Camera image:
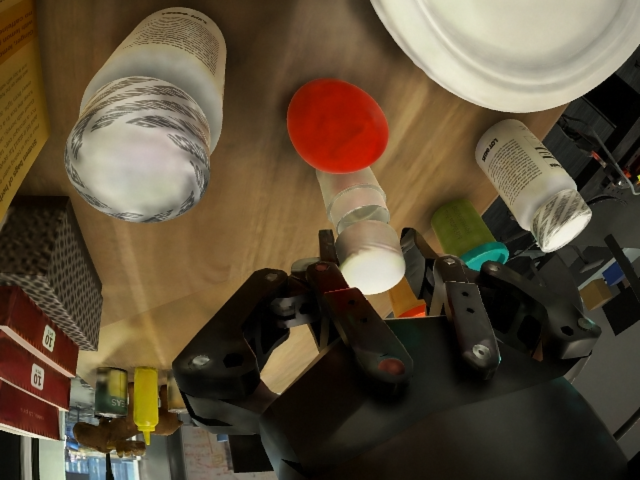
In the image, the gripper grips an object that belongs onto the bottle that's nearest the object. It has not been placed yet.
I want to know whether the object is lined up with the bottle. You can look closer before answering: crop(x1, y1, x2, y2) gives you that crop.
crop(290, 180, 400, 290)
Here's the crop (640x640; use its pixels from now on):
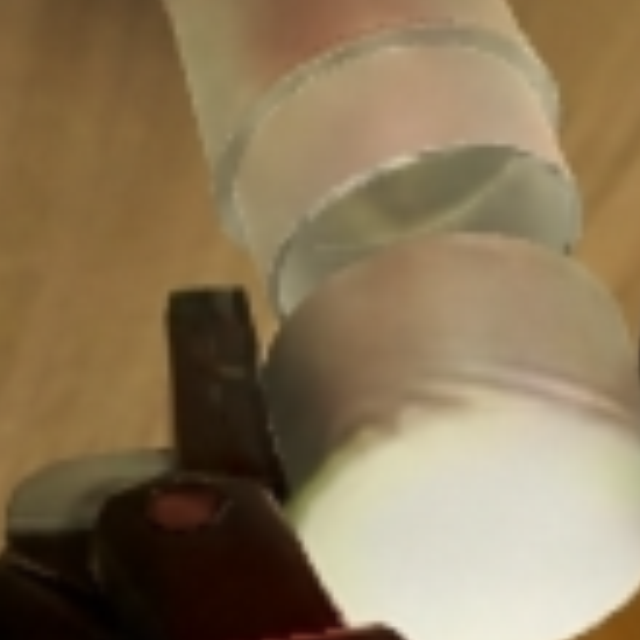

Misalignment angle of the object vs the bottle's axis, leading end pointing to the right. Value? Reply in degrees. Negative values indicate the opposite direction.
5

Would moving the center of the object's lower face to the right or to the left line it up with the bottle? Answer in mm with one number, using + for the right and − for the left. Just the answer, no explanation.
2.0

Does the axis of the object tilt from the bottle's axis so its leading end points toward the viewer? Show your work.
Leading end at (445, 379)
20 mm back along its center line: (483, 552)
If it were straight, that would be at (512, 573)
The difference has a component of 23.6 px toward the viewer
At about 5.59 px/mm, that's 23.6 / 5.59 = 4.2 mm
Its back end leans asin(4.2 / 20) = 12° that way, so its leading end points away from the viewer
Final answer: no

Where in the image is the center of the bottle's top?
(427, 260)

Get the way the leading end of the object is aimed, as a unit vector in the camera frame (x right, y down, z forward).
[-0.06, -0.68, 0.73]

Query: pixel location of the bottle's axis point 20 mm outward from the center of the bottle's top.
(493, 443)

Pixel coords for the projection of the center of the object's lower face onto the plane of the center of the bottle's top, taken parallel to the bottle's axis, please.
(413, 286)

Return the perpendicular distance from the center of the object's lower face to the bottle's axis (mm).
3.6 mm
